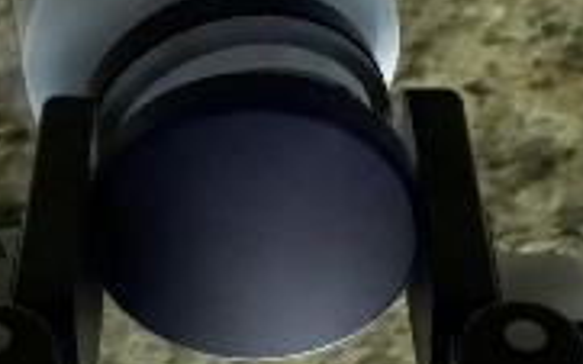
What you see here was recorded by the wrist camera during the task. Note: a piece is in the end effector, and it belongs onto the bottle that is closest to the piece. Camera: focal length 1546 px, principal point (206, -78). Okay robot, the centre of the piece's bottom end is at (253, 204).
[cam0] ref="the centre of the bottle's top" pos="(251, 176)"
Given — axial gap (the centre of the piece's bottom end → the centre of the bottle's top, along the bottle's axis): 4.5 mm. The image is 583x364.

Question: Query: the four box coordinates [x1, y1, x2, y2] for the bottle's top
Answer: [114, 66, 384, 277]
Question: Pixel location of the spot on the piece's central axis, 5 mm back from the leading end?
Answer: (254, 233)
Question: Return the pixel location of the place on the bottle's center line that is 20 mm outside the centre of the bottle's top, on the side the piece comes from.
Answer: (289, 300)
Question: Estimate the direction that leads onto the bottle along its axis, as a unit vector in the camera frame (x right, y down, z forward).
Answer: [-0.18, -0.54, 0.82]
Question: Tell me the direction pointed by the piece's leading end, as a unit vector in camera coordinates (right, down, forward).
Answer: [0.01, -0.50, 0.86]
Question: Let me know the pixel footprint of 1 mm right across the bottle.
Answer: 8.4
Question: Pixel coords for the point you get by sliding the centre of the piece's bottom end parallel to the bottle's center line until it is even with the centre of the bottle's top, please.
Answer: (246, 178)
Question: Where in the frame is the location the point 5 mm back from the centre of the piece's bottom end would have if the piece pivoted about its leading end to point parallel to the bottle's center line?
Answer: (263, 234)
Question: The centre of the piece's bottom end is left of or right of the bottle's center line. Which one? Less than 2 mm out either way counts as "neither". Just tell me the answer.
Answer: neither
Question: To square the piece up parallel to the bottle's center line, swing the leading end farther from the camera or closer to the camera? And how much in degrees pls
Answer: closer, 6°
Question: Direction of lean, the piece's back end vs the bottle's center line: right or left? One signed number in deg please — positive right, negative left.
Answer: -10
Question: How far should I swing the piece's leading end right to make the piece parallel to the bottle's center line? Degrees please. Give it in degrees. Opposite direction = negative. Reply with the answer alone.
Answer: -10
